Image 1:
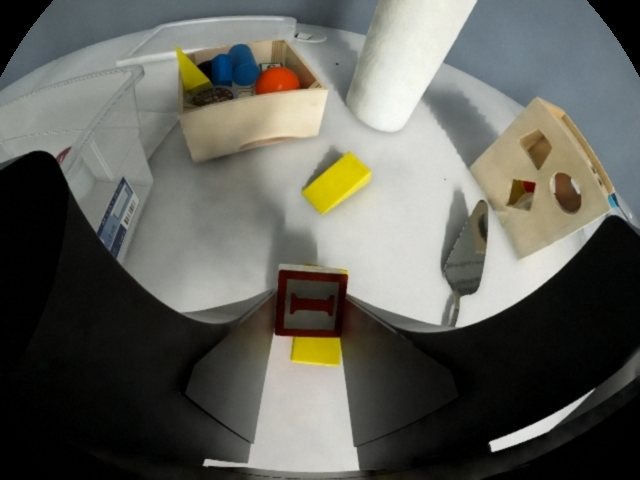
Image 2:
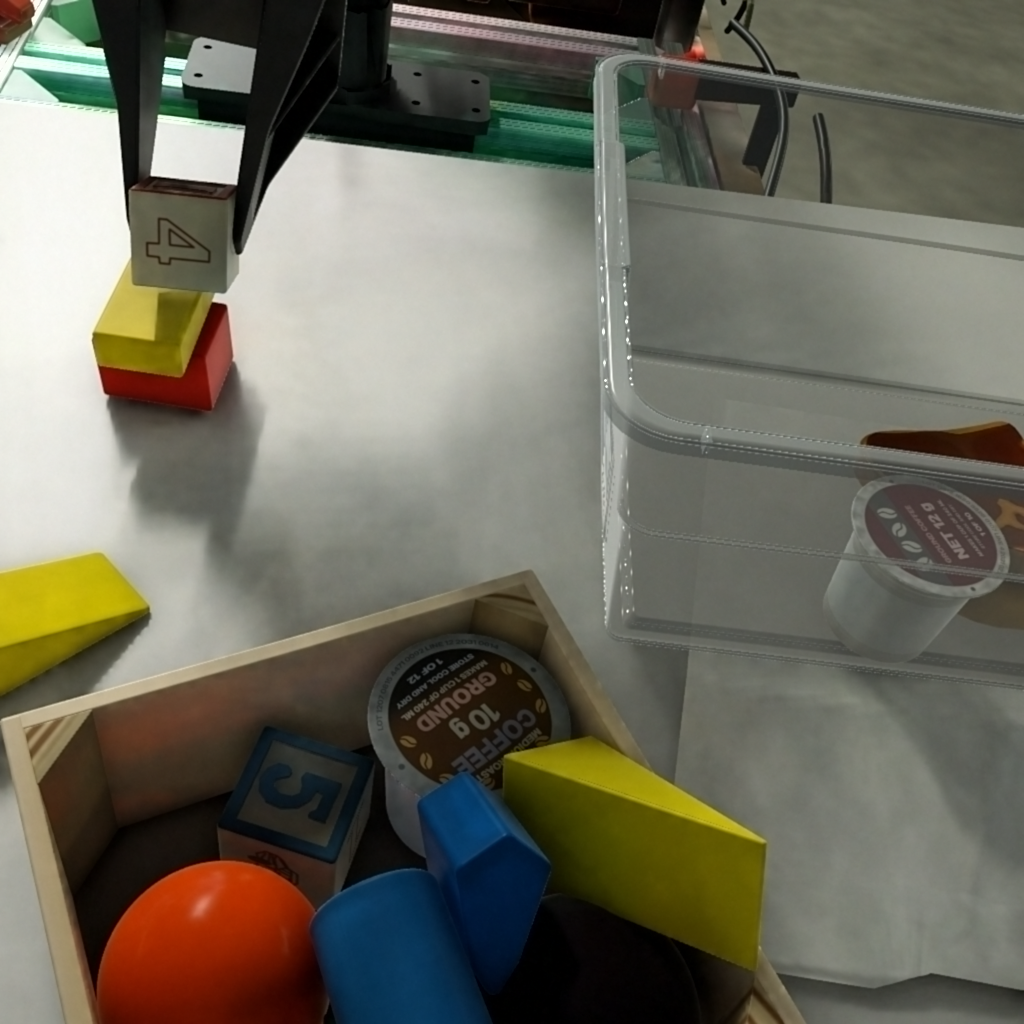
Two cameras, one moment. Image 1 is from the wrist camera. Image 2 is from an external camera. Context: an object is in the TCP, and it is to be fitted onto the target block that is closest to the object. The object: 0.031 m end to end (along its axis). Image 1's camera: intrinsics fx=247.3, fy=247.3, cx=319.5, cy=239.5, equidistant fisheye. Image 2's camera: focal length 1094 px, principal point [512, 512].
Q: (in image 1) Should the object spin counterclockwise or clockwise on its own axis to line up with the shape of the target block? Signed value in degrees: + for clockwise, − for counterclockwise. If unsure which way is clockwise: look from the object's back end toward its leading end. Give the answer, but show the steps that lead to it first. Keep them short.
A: Across its leading end, its midline runs from [276, 290] to [331, 293]
Matched to the target block, that would run from [277, 288] to [331, 296]
So it's rolled about 5° counterclockwise
So: 5
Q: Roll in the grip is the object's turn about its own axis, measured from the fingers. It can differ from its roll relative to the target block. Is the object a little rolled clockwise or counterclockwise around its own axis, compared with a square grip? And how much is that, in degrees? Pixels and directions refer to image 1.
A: Clockwise, 1°
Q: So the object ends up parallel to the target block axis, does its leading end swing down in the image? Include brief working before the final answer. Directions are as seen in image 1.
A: Leading end at [304, 292]
30 mm back along its center line: [311, 306]
If it were straight, that would be at [312, 279]
The difference has a component of 26.4 px down in the image
At about 2.28 px/mm, that's 26.4 / 2.28 = 11.6 mm
Its back end leans asin(11.6 / 30) = 23° that way, so its leading end points up in the image
So: Yes
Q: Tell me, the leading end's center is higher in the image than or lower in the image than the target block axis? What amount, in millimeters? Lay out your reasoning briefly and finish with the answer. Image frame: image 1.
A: Leading end at [304, 292], target block at [321, 314]
Gap along the axis ≈ 10.9 mm
Pushed straight on, it lands at [302, 295]
Its miss has a component of 18.1 px up in the image
Scale that way ≈ 1.67 px/mm
Offset = 18.1 / 1.67 = 10.8 mm
So: Higher, 10.8 mm
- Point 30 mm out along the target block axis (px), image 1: [332, 308]
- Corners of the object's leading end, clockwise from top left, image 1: [278, 263], [333, 267], [328, 319], [275, 316]
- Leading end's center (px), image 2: [187, 279]
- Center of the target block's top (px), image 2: [160, 284]
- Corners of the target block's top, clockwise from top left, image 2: [142, 229], [222, 242], [180, 344], [90, 331]
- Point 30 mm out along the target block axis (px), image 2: [152, 208]
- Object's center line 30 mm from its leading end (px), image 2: [187, 187]
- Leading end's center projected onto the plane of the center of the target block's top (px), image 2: [189, 306]
